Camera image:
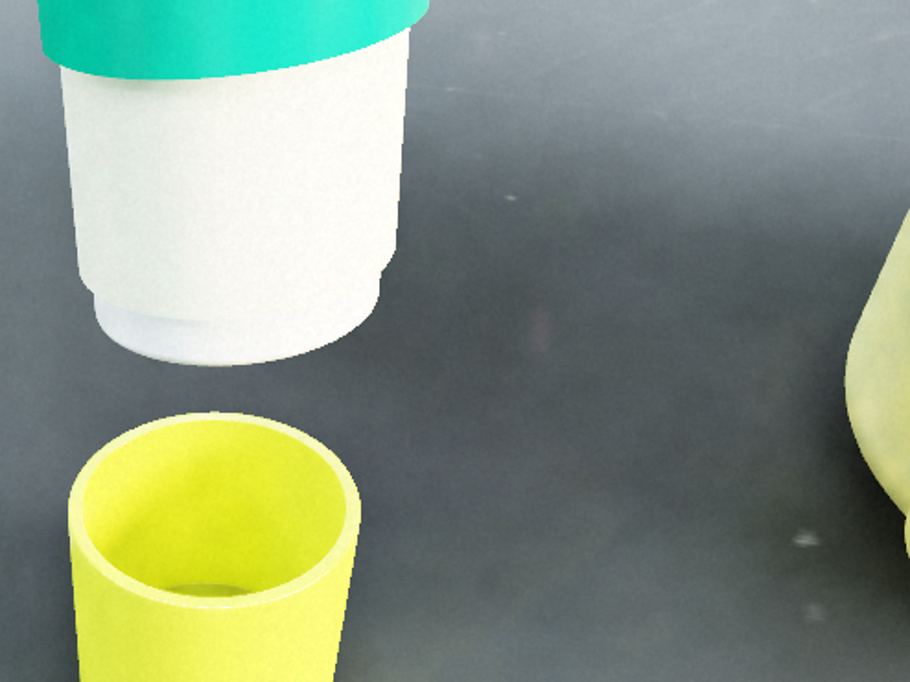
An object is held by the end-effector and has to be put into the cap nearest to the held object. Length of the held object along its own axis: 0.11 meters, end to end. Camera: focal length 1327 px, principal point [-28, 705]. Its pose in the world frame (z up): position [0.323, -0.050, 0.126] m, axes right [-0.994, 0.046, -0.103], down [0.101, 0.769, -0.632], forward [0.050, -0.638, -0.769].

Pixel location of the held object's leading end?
[234, 304]
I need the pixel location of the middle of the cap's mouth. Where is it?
[212, 503]
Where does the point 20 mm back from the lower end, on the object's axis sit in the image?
[230, 67]
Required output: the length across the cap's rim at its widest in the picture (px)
264 px
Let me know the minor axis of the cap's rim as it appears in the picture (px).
177 px
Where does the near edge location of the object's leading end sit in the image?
[229, 369]
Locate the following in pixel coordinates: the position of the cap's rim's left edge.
[82, 500]
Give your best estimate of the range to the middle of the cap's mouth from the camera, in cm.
14.5 cm
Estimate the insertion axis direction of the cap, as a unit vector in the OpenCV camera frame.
[0.10, 0.63, 0.77]
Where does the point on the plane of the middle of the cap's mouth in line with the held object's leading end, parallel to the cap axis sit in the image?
[221, 521]
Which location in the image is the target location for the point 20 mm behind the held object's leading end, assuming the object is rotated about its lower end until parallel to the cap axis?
[246, 83]
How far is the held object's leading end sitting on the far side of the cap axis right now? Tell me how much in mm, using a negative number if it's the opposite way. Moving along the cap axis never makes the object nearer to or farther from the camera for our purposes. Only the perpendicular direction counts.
-2.7
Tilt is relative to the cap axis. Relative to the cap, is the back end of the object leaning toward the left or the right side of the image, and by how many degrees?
Toward the left side, 4 degrees
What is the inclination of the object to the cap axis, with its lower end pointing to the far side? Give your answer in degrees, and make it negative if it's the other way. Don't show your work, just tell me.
-10
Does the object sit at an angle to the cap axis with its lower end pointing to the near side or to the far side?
near side
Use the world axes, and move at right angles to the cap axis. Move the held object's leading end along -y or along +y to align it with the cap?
-y
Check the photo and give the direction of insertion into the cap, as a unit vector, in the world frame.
[0.00, 0.00, -1.00]
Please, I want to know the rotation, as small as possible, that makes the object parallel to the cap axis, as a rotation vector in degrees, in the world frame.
[-10, -2, 0]
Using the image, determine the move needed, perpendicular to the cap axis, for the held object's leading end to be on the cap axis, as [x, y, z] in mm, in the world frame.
[0.5, -2.8, 0.0]
